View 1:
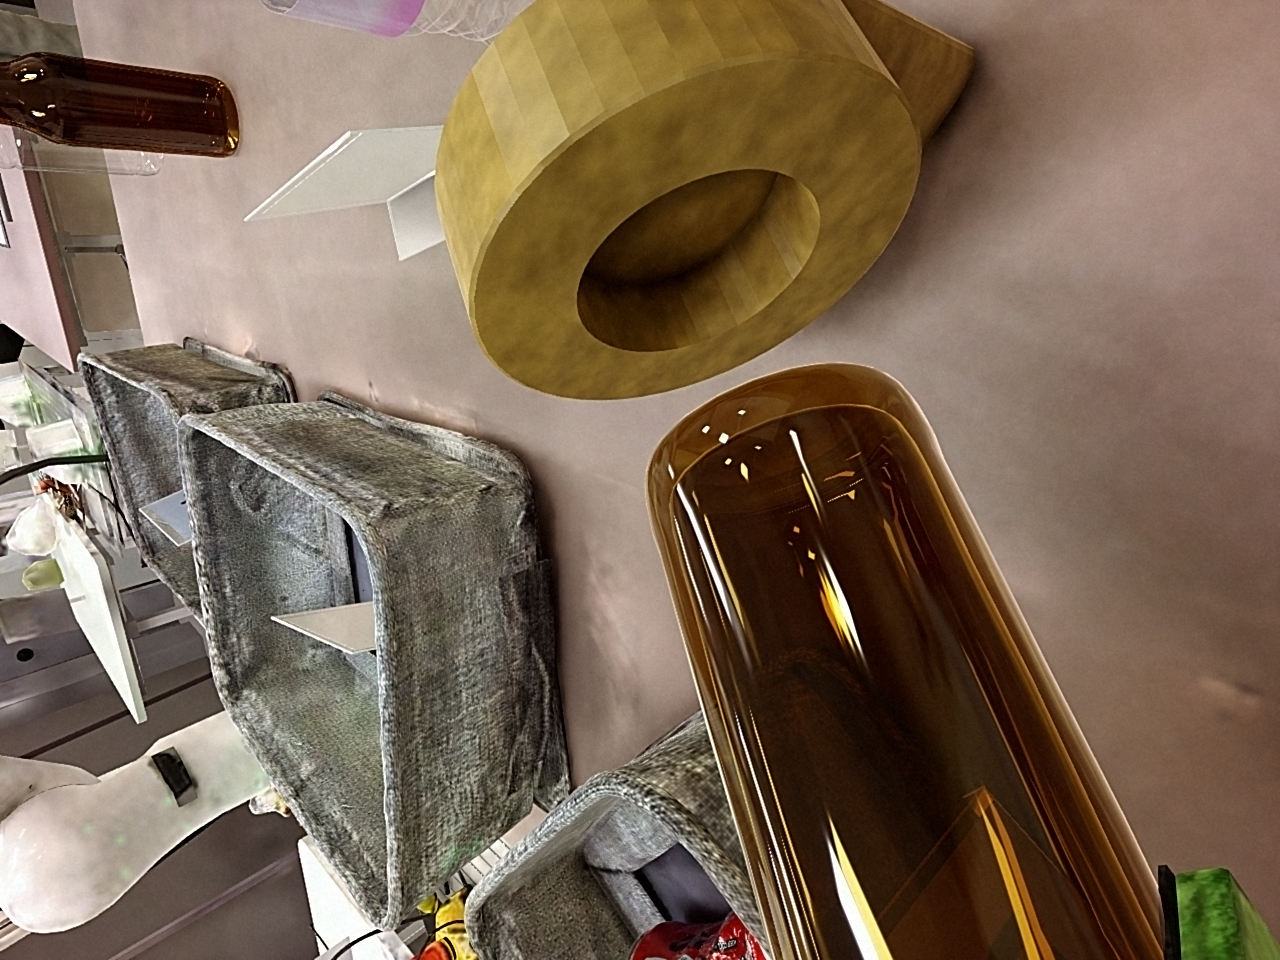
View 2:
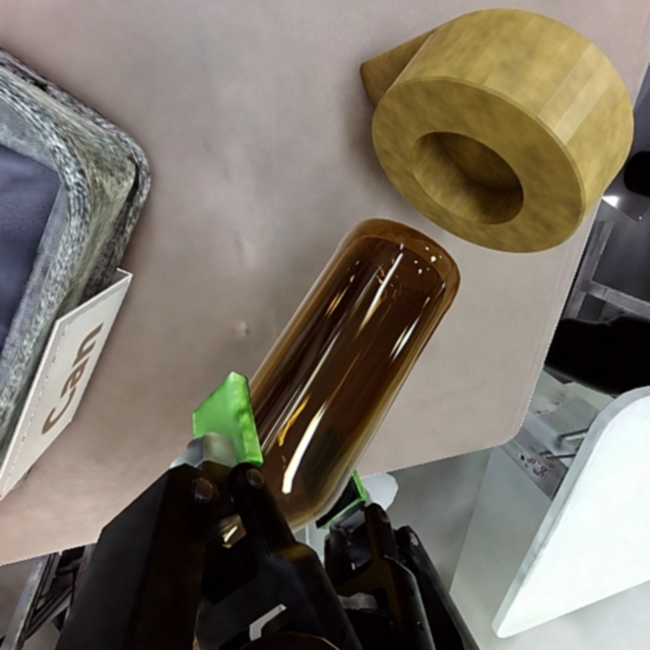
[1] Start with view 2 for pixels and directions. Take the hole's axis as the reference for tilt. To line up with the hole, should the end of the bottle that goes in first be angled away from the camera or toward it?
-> toward
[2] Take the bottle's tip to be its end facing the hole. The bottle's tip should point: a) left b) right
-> b
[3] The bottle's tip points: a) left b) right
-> a
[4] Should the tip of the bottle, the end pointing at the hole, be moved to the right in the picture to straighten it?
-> Yes
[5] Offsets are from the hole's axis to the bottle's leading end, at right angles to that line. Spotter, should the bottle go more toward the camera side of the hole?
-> No
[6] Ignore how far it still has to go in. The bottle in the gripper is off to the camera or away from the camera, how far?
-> To the camera, 0.6 mm.
